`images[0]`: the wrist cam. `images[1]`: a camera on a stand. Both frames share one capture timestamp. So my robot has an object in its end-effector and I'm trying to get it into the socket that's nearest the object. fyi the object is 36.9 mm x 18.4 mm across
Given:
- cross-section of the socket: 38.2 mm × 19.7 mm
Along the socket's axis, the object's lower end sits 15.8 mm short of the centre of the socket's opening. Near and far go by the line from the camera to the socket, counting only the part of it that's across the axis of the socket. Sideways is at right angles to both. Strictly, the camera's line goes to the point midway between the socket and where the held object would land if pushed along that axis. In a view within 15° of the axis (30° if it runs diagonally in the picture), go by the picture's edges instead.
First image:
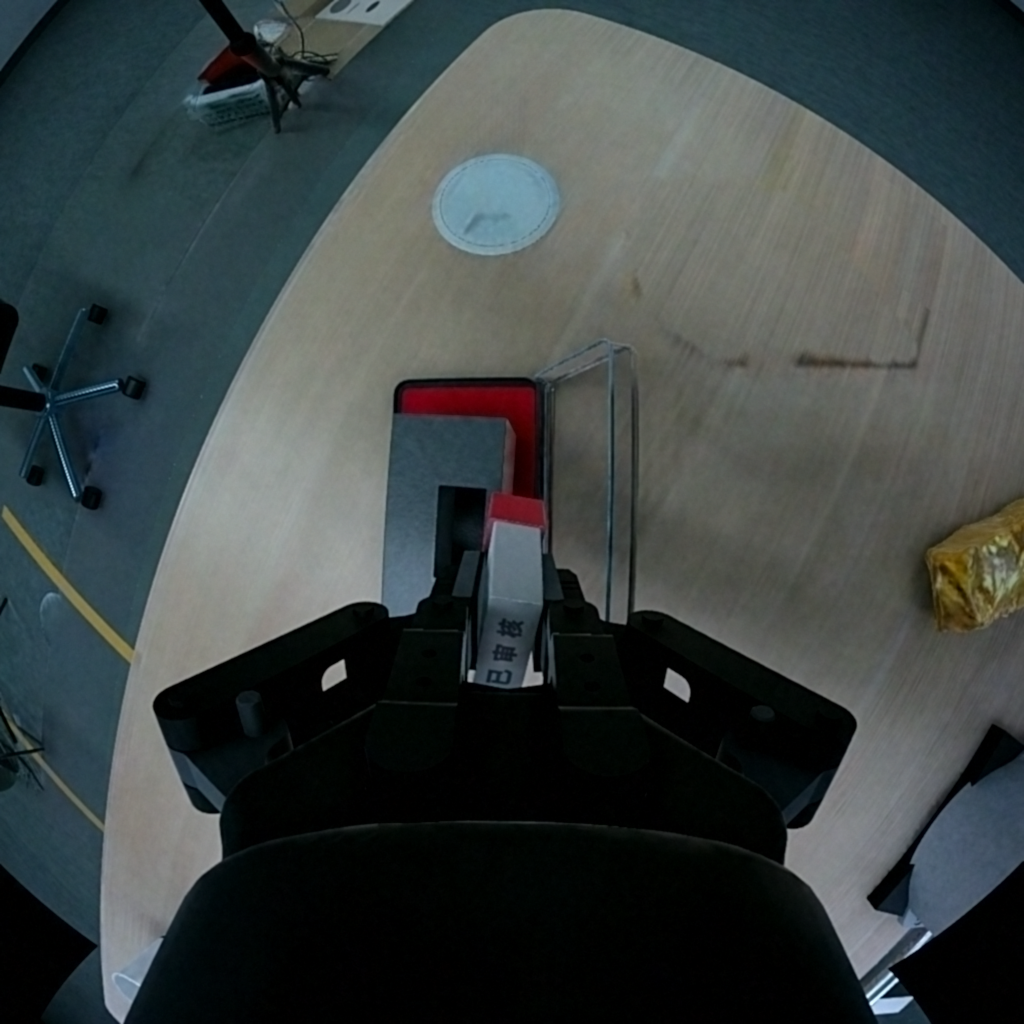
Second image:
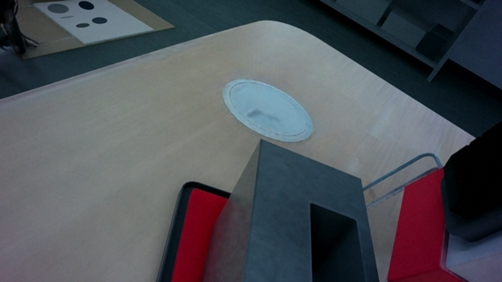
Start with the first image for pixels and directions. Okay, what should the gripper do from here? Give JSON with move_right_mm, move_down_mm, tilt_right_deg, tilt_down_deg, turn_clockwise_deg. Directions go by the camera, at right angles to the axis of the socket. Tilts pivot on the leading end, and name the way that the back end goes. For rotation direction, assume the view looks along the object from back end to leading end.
{"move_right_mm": -21.4, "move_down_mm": -1.7, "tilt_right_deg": -3, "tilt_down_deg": -22, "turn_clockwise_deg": -7}
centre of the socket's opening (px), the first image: [459, 533]
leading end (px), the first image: [509, 541]
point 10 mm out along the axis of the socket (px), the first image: [454, 535]
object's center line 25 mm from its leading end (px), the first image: [507, 576]
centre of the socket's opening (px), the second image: [336, 250]
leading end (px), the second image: [418, 243]
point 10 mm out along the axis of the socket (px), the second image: [351, 232]
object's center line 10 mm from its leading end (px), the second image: [440, 235]
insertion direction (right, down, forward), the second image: [-0.39, 0.74, 0.56]
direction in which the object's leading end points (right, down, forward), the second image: [-0.40, 0.43, 0.81]
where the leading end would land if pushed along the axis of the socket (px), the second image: [391, 270]
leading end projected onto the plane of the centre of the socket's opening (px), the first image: [512, 538]
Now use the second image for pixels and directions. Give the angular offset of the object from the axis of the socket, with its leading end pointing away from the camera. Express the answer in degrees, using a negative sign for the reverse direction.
+16
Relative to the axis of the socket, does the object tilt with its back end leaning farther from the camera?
no
